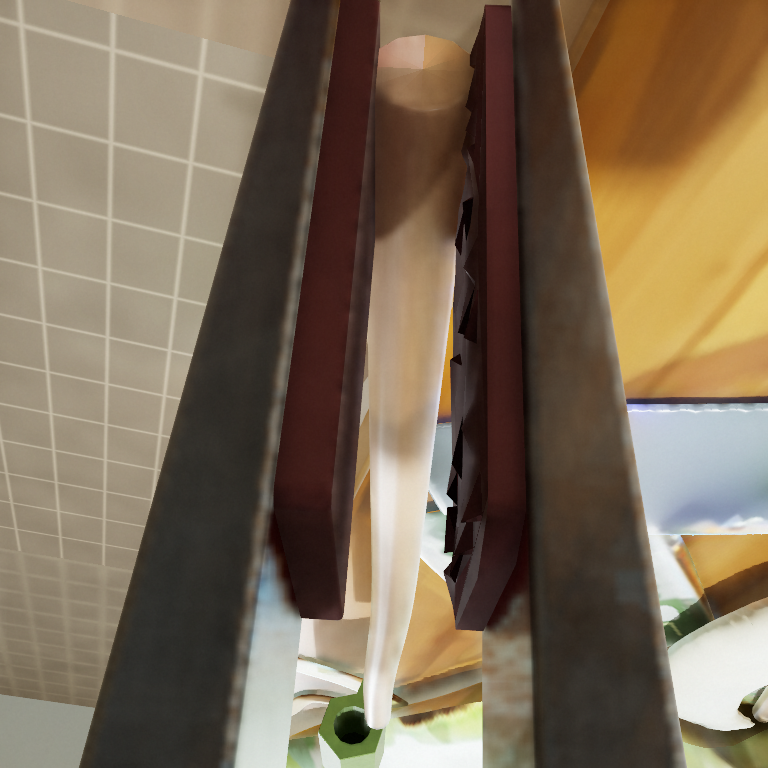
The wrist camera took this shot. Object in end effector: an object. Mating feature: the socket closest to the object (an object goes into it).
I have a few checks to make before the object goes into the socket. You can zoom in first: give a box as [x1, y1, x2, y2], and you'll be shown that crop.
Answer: [290, 598, 460, 768]
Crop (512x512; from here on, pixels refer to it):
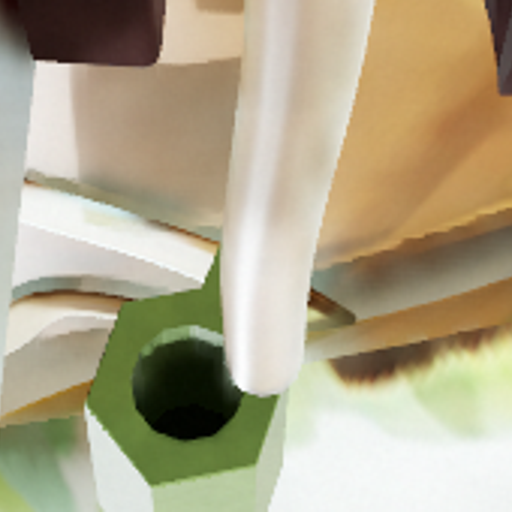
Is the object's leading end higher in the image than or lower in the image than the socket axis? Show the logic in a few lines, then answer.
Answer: Leading end at (264, 355), socket at (188, 382)
Gap along the axis ≈ 23.4 mm
Pushed straight in, it lands at (261, 409)
Its miss has a component of 27.0 px toward the bottom of the picture
Scale that way ≈ 8.39 px/mm
Offset = 27.0 / 8.39 = 3.2 mm
Answer: Lower
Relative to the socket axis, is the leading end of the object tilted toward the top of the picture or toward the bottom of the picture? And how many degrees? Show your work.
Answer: Leading end at (264, 355)
50 mm back along its center line: (270, 264)
If it were straight, that would be at (271, 214)
The difference has a component of 49.2 px toward the bottom of the picture
At about 9.99 px/mm, that's 49.2 / 9.99 = 4.9 mm
Its rear end leans asin(4.9 / 50) = 6° that way, so its leading end points toward the top of the picture
Answer: Up, 6°
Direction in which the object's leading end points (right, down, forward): [-0.02, 0.51, 0.86]
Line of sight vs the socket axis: 15°
